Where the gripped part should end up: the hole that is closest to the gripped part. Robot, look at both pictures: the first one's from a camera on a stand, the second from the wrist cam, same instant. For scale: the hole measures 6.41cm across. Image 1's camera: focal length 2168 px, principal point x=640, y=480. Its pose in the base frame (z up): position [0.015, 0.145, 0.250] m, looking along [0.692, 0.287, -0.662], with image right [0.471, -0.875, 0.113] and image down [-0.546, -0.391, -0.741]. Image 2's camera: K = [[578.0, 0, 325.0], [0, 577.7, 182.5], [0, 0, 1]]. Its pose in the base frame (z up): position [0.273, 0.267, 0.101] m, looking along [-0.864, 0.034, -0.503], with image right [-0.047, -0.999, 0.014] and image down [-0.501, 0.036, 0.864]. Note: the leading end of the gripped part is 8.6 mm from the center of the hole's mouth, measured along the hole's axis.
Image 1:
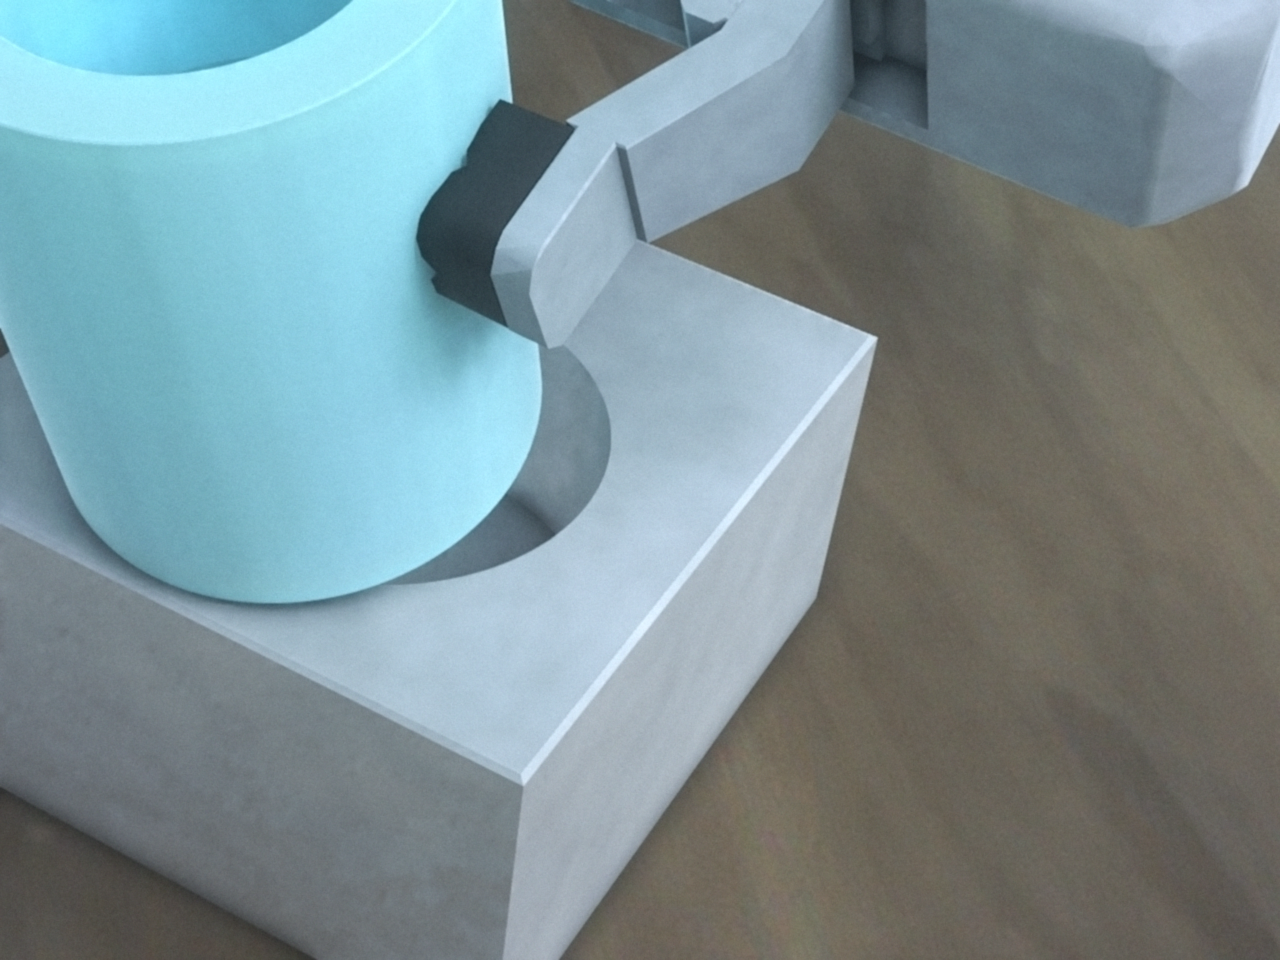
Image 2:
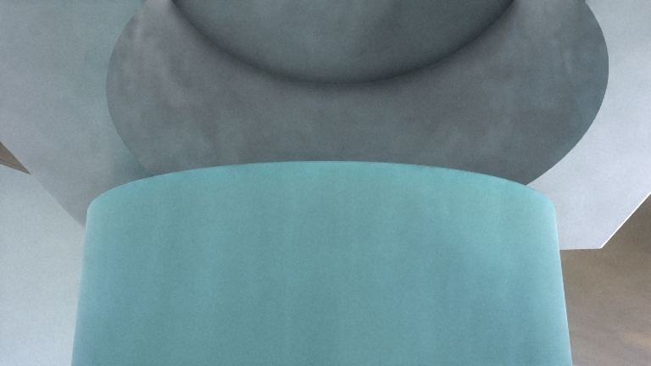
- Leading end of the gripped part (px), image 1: x=300, y=400
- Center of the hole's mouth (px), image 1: x=378, y=419
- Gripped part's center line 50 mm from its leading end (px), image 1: x=231, y=127
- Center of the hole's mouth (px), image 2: x=354, y=131
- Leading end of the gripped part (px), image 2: x=321, y=225
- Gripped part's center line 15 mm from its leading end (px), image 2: x=322, y=331
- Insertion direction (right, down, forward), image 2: [-0.01, -0.86, 0.50]
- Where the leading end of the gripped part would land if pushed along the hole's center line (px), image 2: x=321, y=175
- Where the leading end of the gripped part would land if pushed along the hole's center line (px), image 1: x=299, y=449
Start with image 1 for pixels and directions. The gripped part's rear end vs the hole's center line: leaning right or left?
Left
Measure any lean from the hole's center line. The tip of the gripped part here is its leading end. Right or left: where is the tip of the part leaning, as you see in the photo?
right
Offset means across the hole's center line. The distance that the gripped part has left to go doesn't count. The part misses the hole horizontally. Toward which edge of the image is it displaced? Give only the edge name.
left
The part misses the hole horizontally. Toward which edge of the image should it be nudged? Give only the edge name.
right
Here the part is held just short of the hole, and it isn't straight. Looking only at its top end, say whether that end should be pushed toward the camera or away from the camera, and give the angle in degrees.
Away from the camera, 12°
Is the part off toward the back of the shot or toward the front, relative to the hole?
Toward the front
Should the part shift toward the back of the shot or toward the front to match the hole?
Toward the back
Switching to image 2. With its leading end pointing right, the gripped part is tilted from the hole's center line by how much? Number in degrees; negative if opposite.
1
